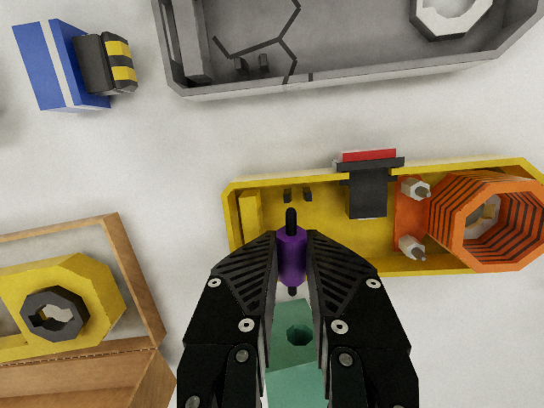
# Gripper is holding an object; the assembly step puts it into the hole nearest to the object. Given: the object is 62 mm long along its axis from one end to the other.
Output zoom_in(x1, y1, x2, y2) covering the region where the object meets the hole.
zoom_in(180, 168, 420, 408)
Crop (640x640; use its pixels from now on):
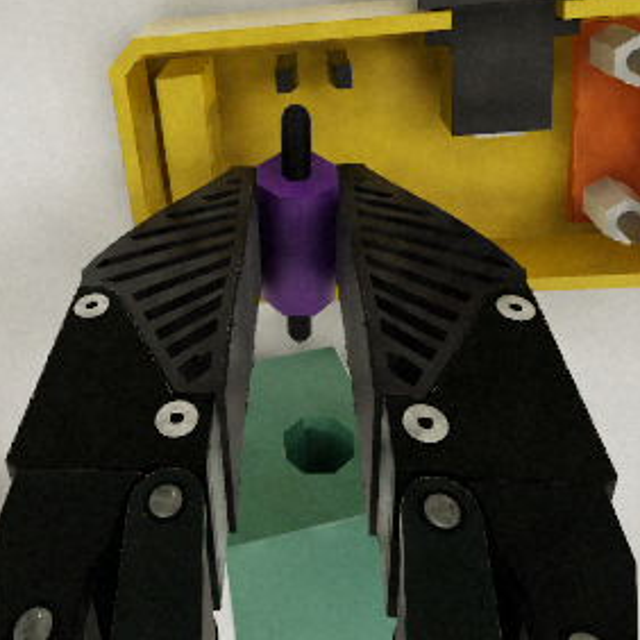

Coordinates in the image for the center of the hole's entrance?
(318,443)

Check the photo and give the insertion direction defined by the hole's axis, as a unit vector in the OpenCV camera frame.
[0.09, 0.96, 0.28]

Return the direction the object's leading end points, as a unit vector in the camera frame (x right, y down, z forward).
[0.05, 0.88, 0.48]

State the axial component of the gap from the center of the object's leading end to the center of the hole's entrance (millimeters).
32.1

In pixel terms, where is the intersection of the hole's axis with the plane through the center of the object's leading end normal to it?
(309,334)

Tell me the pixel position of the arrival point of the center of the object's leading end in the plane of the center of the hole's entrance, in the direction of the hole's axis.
(308,445)

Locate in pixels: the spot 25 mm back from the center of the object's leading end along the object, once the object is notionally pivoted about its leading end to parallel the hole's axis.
(292,241)

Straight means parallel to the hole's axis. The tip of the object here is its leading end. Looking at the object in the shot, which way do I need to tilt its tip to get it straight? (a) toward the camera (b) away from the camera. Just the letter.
a

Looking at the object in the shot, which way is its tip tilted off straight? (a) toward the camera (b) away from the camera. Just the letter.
b

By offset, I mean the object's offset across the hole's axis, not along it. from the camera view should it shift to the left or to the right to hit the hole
to the right

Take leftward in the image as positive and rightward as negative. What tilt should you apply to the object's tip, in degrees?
-3°

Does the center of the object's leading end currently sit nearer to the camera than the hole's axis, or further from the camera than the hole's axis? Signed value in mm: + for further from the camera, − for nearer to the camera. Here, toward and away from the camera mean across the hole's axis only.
-0.4
